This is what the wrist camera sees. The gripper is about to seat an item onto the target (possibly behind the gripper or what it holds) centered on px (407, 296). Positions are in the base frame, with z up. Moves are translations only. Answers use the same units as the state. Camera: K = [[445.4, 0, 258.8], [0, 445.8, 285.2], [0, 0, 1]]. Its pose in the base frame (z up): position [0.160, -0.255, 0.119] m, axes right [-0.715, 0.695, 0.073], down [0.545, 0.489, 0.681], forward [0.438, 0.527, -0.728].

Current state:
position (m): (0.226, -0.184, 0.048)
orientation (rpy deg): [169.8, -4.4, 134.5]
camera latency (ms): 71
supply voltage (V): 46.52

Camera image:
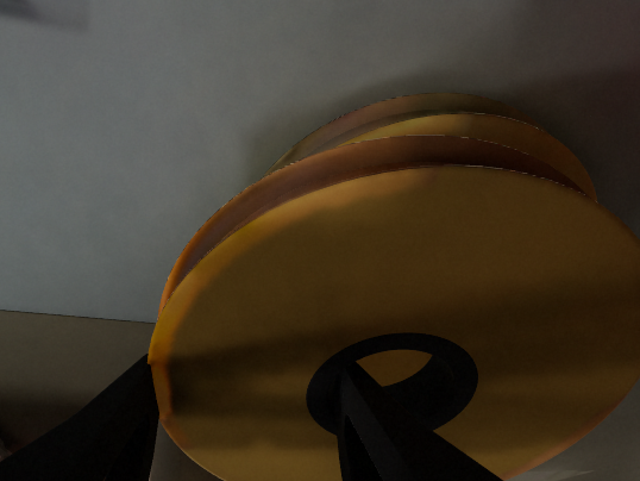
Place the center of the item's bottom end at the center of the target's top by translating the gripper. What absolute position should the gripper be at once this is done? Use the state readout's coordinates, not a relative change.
(0.217, -0.165, 0.021)
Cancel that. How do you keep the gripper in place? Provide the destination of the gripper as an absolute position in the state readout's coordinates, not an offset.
(0.226, -0.184, 0.048)
